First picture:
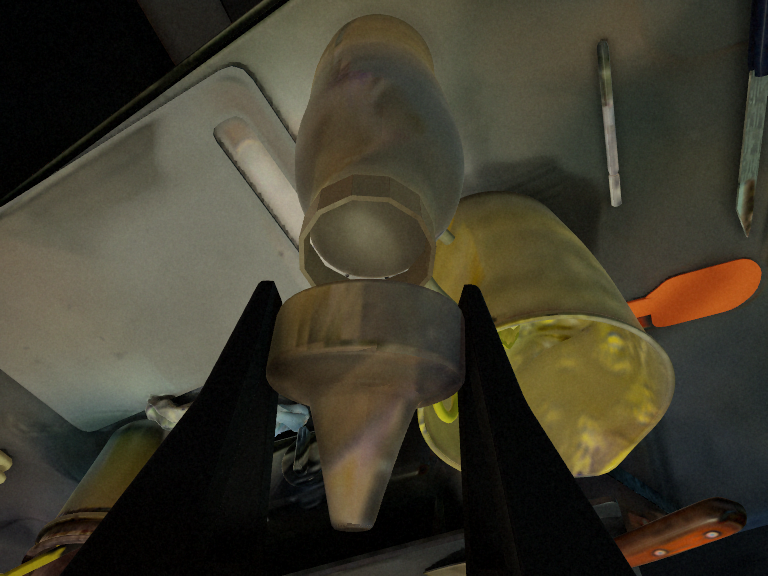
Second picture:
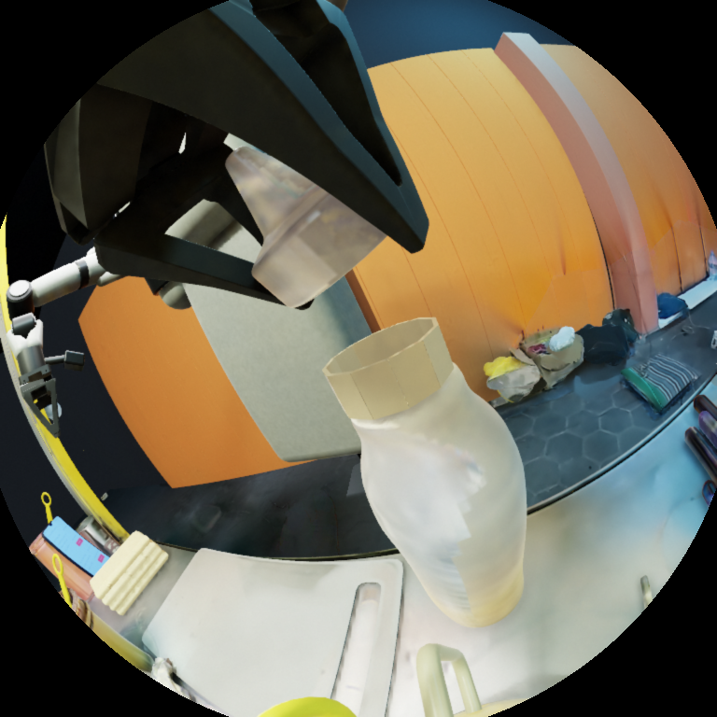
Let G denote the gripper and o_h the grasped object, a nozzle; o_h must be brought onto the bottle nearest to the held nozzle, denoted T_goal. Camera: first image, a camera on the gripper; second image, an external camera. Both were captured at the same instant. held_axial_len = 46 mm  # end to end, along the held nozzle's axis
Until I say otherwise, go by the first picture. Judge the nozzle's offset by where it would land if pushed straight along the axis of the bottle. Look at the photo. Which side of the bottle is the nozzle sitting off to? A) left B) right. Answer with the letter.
B

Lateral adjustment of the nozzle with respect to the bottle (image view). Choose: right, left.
Left

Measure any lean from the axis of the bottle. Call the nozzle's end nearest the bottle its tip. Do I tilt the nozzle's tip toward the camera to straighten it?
No.

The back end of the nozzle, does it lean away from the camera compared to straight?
Yes
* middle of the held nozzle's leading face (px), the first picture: [370, 320]
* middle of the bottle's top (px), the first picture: [367, 257]
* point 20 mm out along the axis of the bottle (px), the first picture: [365, 300]
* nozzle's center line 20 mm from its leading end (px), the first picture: [368, 401]
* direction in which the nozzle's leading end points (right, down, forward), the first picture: [0.01, -0.85, 0.52]
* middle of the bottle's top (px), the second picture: [379, 343]
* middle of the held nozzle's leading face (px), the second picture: [343, 257]
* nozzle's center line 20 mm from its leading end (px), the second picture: [297, 207]
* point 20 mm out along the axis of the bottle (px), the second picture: [351, 283]
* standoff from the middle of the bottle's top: 28.2 mm
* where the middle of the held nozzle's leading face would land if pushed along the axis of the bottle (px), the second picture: [383, 342]
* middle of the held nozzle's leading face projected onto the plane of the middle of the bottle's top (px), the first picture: [372, 257]

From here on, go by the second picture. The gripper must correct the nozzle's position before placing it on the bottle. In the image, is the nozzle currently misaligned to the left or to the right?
To the right

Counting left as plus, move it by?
1.3 mm
